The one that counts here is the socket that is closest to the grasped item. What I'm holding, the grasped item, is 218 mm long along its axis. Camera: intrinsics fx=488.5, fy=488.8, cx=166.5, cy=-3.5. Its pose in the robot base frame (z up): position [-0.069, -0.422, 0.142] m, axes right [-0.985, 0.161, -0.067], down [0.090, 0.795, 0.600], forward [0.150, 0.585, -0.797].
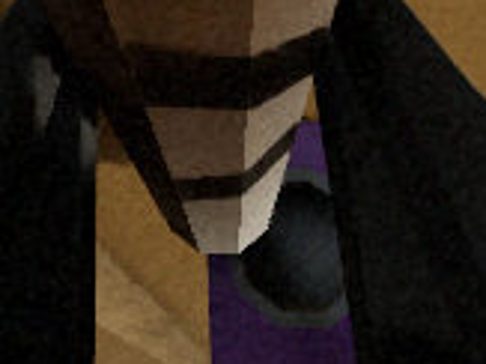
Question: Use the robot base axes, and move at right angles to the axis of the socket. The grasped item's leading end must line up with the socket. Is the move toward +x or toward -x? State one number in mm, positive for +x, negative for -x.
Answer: -23

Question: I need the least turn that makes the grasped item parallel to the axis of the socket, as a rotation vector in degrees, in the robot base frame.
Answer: [-7, 2, 3]

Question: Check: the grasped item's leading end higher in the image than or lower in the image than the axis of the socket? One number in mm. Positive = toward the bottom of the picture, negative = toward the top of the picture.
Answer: -14

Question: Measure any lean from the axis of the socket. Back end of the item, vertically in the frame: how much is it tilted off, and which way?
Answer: 7°, up

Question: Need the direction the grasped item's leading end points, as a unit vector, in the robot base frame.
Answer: [0.06, 0.95, -0.32]

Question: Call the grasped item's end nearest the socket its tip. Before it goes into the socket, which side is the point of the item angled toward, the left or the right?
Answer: It's angled toward the left.

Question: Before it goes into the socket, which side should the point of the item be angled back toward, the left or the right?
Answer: It should be angled back toward the right.

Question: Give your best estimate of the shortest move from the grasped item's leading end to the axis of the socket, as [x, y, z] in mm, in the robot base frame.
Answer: [-23.2, 6.2, 12.7]

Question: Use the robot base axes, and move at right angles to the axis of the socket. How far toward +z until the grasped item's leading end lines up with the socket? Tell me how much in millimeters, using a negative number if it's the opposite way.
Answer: 13

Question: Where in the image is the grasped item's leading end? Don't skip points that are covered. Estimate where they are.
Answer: (216, 194)

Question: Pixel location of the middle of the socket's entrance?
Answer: (295, 242)

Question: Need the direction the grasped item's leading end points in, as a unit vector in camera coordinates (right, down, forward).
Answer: [0.11, 0.57, 0.82]

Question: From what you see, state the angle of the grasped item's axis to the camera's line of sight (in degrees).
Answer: 13 degrees

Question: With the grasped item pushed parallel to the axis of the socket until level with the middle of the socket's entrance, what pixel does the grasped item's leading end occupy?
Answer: (218, 195)

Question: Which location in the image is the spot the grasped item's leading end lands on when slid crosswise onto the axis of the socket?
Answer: (296, 242)

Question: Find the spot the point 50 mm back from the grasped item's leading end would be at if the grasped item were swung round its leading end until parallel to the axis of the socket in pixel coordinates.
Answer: (198, 172)
